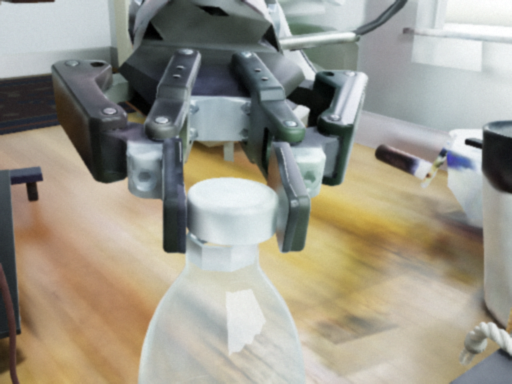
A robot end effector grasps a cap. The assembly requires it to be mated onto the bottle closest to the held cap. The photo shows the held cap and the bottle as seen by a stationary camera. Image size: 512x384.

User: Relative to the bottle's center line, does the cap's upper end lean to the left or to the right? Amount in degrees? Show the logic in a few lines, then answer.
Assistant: Leading end at (231, 225)
10 mm back along its center line: (233, 197)
If it were straight, that would be at (231, 197)
The difference has a component of 1.9 px to the right
At about 3.12 px/mm, that's 1.9 / 3.12 = 0.6 mm
Its upper end leans asin(0.6 / 10) = 3° that way, so its leading end points to the left
Answer: Right, 3°
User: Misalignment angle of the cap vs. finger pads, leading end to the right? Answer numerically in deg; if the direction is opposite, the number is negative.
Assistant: -1
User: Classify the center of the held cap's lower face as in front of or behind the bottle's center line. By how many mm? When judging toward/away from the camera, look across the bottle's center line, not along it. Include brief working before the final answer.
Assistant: Leading end at (231, 225), bottle at (222, 232)
Gap along the axis ≈ 3.4 mm
Pushed straight on, it lands at (231, 235)
Its miss has a component of 3.1 px toward the viewer
Scale that way ≈ 1.36 px/mm
Offset = 3.1 / 1.36 = 2.3 mm
Answer: In front, 2.3 mm
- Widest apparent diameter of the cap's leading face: 90 px
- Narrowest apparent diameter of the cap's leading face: 38 px
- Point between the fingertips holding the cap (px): (235, 230)
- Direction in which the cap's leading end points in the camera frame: [-0.08, 0.93, 0.36]
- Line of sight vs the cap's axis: 65°
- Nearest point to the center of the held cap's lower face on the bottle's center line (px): (222, 222)
